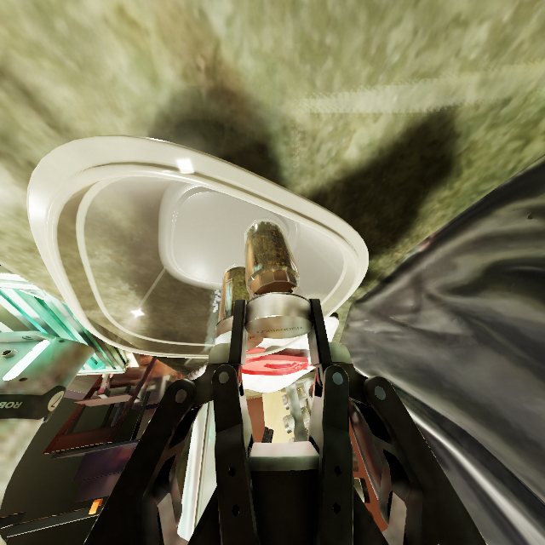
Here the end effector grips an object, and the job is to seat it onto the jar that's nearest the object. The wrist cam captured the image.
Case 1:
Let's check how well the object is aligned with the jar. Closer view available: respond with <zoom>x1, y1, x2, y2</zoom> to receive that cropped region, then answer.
<zoom>230, 250, 340, 360</zoom>
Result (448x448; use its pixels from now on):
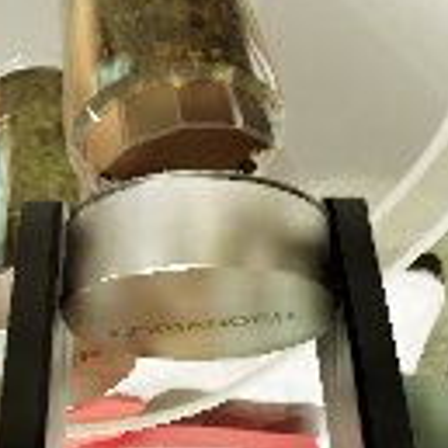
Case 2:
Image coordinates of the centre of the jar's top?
(189, 197)
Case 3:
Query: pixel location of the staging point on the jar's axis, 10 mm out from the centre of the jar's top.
(198, 247)
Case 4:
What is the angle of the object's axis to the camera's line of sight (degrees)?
65.0
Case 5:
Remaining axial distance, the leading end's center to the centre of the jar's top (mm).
6.6 mm
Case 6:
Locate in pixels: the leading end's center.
(197, 236)
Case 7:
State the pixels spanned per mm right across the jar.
5.8
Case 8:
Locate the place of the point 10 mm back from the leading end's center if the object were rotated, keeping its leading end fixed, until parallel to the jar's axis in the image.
(208, 290)
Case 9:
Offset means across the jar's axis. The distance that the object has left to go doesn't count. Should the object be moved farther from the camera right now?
No
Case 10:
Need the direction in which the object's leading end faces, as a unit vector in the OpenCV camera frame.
[-0.02, -0.80, 0.61]
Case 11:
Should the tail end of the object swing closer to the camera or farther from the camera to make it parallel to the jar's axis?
Closer
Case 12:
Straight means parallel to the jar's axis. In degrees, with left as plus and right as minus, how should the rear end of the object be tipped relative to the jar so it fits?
-7.9°
